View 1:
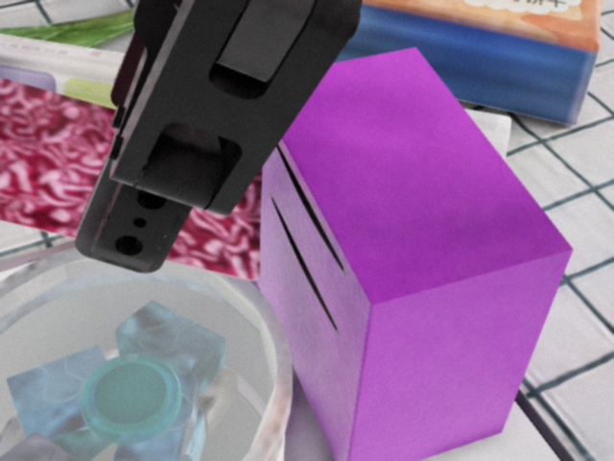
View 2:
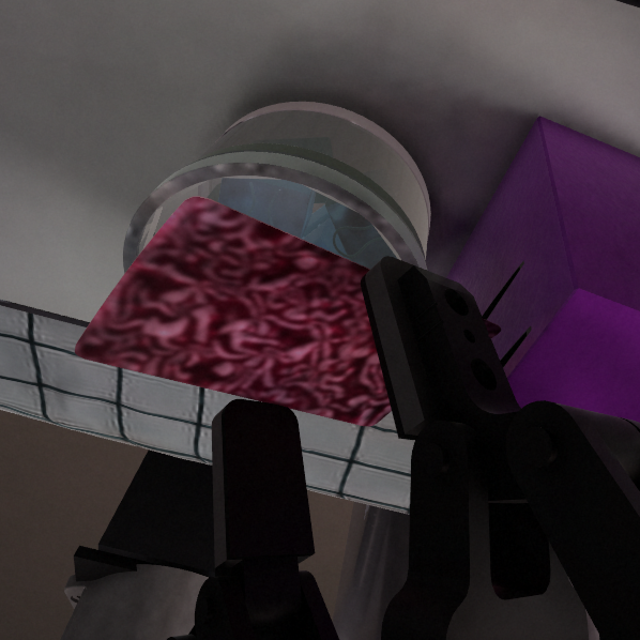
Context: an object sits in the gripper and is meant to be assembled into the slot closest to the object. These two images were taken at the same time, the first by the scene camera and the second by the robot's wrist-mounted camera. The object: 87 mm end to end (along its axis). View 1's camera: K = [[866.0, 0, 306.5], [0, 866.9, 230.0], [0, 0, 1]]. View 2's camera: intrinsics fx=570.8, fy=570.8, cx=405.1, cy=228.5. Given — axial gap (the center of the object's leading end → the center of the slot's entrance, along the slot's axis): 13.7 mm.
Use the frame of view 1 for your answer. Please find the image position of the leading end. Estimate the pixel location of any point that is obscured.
(261, 213)

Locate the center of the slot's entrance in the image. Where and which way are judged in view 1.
(305, 201)

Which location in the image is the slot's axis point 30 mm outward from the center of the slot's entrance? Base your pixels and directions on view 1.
(206, 225)

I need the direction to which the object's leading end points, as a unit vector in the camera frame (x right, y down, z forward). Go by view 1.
[0.94, 0.23, 0.25]

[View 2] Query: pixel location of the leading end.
(433, 380)

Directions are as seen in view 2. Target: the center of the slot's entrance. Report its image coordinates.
(477, 395)

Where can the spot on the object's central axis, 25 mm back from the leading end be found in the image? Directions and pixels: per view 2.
(364, 356)

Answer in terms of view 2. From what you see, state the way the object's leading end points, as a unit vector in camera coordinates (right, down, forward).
[0.74, 0.39, 0.55]

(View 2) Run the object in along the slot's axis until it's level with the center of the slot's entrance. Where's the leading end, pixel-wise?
(477, 395)

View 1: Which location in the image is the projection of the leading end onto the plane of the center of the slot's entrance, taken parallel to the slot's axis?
(305, 202)

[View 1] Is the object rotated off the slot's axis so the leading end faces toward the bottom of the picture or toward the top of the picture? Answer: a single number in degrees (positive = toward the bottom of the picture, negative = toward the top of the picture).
+26.9

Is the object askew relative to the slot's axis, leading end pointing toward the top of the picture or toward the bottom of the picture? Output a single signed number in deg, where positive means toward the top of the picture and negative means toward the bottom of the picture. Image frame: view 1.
-26.9

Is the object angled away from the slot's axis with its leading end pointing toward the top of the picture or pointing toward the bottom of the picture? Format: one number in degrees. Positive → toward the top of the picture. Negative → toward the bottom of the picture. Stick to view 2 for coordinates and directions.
0.0
